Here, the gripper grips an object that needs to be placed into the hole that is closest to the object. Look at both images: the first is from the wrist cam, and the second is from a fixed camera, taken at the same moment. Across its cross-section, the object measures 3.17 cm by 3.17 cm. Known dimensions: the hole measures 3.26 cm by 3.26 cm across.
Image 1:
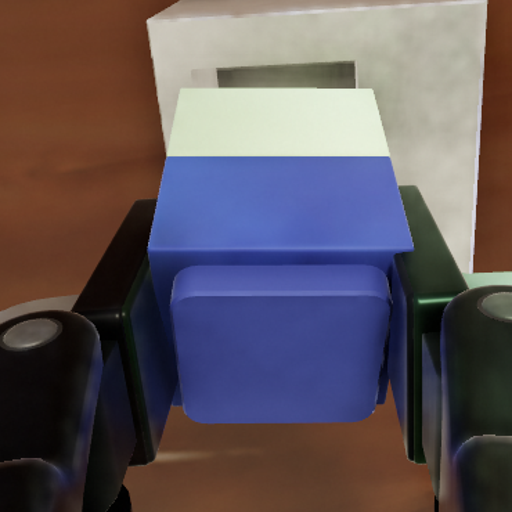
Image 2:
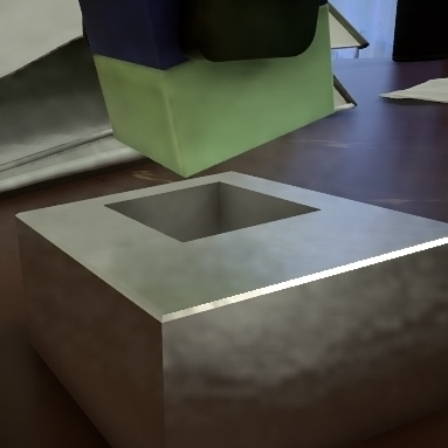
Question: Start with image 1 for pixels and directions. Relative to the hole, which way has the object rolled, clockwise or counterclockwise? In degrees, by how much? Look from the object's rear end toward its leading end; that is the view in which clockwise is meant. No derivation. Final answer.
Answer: clockwise, 5.2°
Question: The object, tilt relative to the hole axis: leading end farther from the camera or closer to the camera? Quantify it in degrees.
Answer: closer, 12.9°
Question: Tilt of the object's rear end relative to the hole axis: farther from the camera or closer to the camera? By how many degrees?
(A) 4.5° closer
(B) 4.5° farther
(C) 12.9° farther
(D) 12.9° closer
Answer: C
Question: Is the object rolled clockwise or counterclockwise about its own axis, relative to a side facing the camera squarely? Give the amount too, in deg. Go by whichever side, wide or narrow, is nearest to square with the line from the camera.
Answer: clockwise, 1.5°
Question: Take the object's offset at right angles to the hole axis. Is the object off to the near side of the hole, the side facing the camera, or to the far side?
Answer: near
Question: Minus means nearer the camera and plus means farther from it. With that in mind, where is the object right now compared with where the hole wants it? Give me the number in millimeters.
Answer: -2.0 mm
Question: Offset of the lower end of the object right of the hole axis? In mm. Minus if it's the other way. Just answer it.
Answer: 0.5
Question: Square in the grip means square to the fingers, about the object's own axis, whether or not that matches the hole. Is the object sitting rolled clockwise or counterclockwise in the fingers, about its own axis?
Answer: clockwise
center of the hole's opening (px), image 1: x=278, y=144
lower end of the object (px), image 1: x=275, y=166
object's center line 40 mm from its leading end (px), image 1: x=279, y=342
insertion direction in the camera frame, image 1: [0.08, -0.41, 0.91]
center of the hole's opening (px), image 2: x=204, y=207
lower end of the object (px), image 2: x=214, y=127
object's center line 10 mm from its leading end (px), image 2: x=205, y=80
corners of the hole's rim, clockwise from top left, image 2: x=102, y=205, x=219, y=181, x=322, y=209, x=182, y=242
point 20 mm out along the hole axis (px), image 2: x=203, y=113
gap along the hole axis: 16.9 mm
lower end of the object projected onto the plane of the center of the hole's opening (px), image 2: x=213, y=206
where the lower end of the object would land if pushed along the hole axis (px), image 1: x=283, y=136
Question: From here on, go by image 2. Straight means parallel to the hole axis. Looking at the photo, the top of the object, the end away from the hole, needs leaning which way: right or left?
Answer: right
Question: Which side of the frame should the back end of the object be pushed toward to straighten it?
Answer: Right
